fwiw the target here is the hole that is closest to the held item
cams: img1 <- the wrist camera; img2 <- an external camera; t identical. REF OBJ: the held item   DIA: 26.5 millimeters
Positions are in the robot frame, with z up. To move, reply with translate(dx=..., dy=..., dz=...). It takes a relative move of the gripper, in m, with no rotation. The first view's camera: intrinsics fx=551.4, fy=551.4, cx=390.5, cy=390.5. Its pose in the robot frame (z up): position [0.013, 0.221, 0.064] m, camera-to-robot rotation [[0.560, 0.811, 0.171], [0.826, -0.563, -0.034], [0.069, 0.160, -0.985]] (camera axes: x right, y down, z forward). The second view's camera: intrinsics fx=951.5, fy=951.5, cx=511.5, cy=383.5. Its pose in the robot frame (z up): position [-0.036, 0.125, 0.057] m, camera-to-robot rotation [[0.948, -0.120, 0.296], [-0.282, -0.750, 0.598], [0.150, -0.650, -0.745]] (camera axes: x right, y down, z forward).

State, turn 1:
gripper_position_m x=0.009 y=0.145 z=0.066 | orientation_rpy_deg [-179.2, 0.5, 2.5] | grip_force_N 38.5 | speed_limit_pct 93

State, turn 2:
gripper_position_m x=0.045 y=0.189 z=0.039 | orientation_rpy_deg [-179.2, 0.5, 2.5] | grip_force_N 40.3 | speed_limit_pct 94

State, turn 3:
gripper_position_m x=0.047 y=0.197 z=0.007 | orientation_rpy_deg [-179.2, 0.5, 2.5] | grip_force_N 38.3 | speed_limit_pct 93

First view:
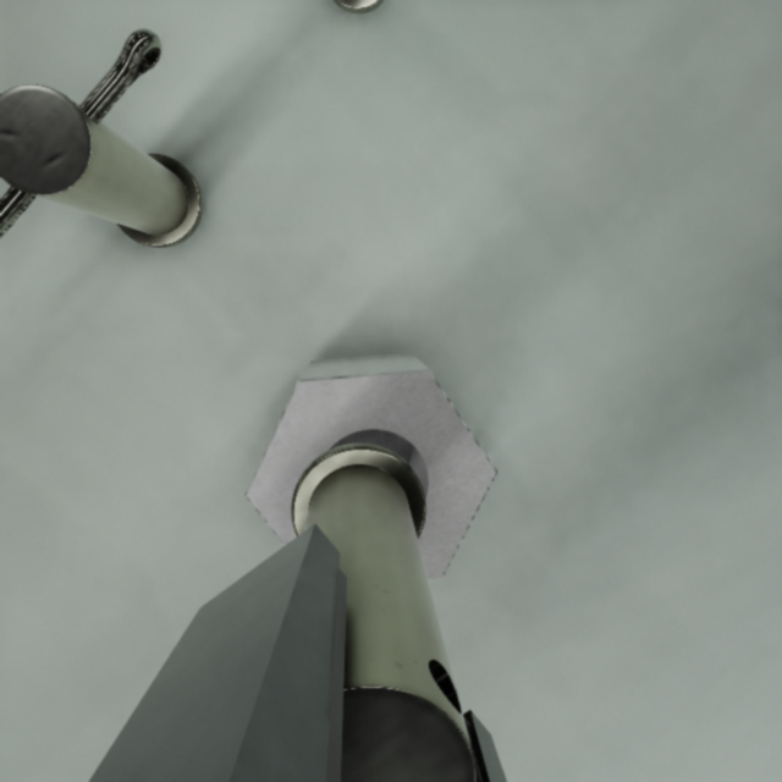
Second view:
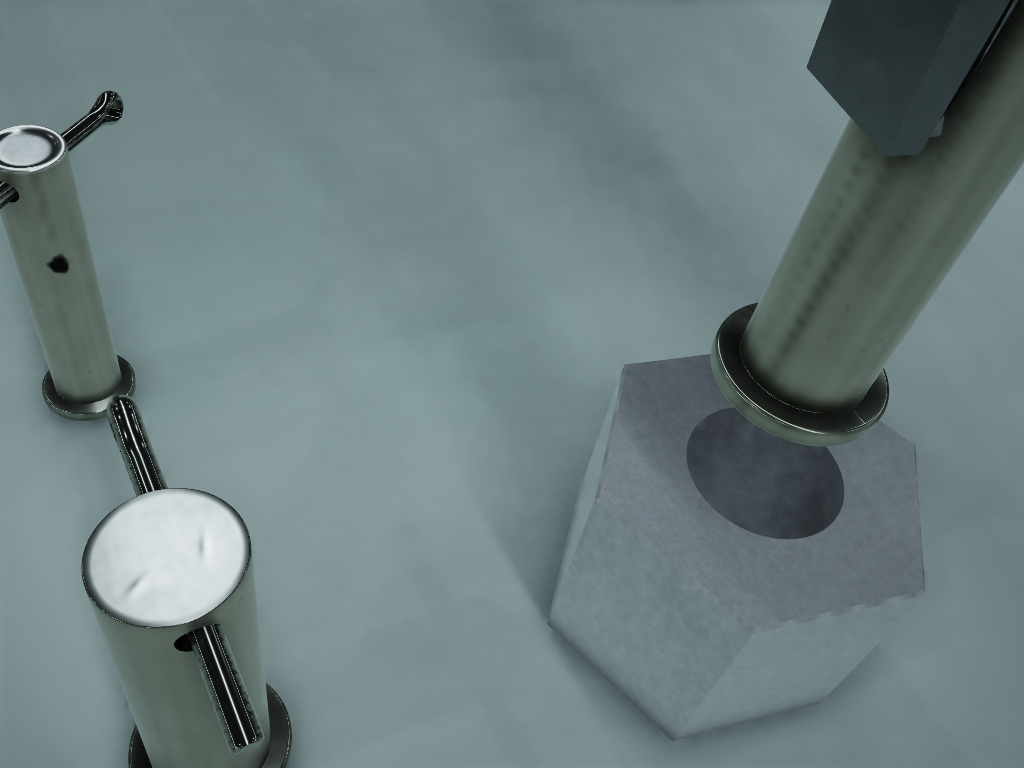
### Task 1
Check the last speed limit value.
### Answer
93%
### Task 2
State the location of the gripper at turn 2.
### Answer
x=0.045 y=0.189 z=0.039
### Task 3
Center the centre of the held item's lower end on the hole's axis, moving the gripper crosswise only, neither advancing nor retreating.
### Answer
translate(dx=0.006, dy=0.001, dz=0.000)
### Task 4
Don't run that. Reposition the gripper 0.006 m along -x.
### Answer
translate(dx=-0.006, dy=0.000, dz=0.000)
